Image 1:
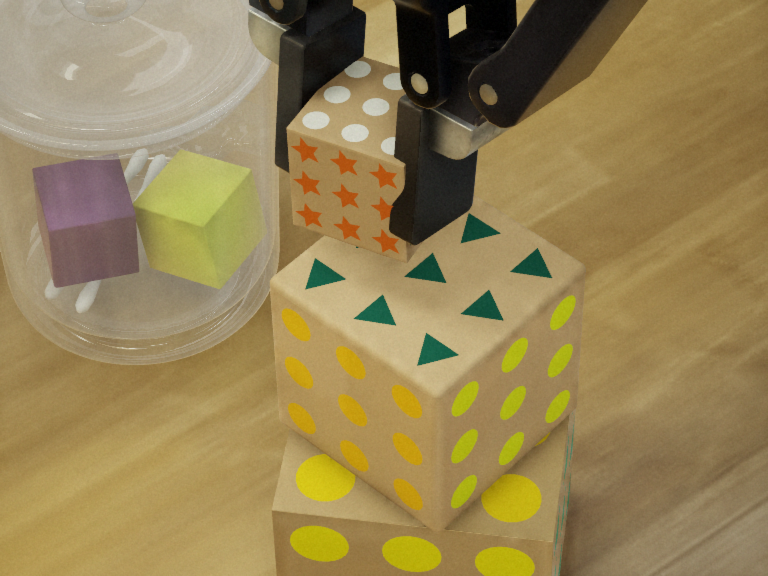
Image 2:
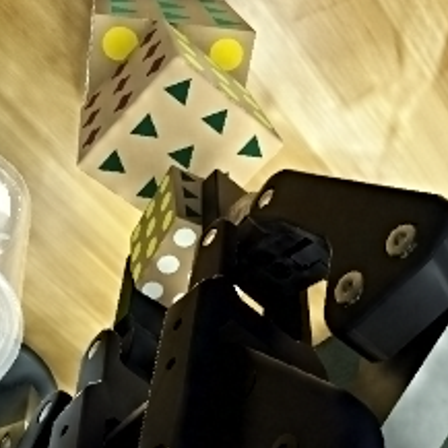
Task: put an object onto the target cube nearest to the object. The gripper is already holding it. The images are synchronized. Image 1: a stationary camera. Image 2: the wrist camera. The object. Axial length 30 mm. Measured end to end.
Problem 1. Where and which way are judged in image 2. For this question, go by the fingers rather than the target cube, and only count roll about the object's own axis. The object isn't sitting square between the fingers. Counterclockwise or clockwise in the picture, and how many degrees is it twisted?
Counterclockwise, 14°
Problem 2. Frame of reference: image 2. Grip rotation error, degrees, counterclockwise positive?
+14°
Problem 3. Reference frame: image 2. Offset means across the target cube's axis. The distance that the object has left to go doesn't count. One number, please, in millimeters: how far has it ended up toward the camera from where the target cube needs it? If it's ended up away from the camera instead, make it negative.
-10.7 mm
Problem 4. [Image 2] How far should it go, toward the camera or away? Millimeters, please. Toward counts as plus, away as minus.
+10.7 mm
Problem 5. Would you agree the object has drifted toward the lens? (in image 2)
No
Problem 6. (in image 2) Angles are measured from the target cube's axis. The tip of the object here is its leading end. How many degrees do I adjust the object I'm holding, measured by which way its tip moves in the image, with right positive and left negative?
-4°
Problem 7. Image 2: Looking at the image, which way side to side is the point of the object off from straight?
Right
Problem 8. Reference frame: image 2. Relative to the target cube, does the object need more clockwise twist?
Yes.
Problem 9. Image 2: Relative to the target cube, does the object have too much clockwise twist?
No.
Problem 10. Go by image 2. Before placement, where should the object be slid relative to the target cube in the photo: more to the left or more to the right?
It should be slid more to the right.
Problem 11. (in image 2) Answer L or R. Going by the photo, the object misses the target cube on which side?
L
